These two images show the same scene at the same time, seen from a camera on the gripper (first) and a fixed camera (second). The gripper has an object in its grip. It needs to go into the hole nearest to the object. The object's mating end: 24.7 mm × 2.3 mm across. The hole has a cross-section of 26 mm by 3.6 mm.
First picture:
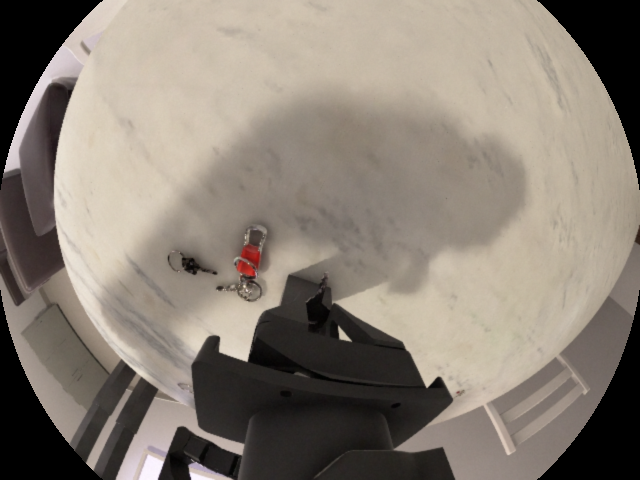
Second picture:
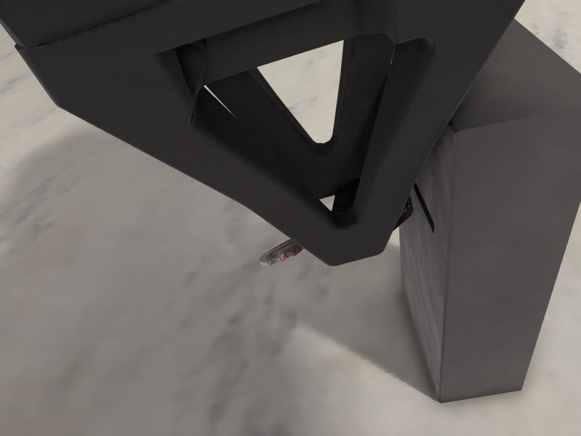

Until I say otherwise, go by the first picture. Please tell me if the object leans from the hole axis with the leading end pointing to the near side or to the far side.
near side
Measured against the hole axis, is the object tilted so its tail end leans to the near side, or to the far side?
far side
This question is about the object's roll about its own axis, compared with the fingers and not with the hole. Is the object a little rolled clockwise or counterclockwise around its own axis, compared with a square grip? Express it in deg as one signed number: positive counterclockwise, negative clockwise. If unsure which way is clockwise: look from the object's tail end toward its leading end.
-1
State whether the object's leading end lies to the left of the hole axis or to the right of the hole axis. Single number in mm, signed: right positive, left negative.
2.7
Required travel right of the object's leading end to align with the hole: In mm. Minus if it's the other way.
-2.7
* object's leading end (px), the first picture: [308, 326]
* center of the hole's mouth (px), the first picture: [304, 327]
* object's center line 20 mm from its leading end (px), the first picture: [316, 303]
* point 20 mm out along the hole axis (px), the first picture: [313, 309]
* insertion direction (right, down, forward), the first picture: [-0.35, 0.87, 0.35]
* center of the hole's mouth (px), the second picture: [418, 194]
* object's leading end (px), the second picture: [406, 188]
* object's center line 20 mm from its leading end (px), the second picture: [338, 222]
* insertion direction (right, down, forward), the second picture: [0.98, -0.19, -0.07]
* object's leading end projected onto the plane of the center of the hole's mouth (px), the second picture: [415, 186]
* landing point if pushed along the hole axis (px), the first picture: [307, 328]
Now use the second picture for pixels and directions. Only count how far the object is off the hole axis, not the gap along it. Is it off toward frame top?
Yes
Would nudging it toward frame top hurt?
Yes
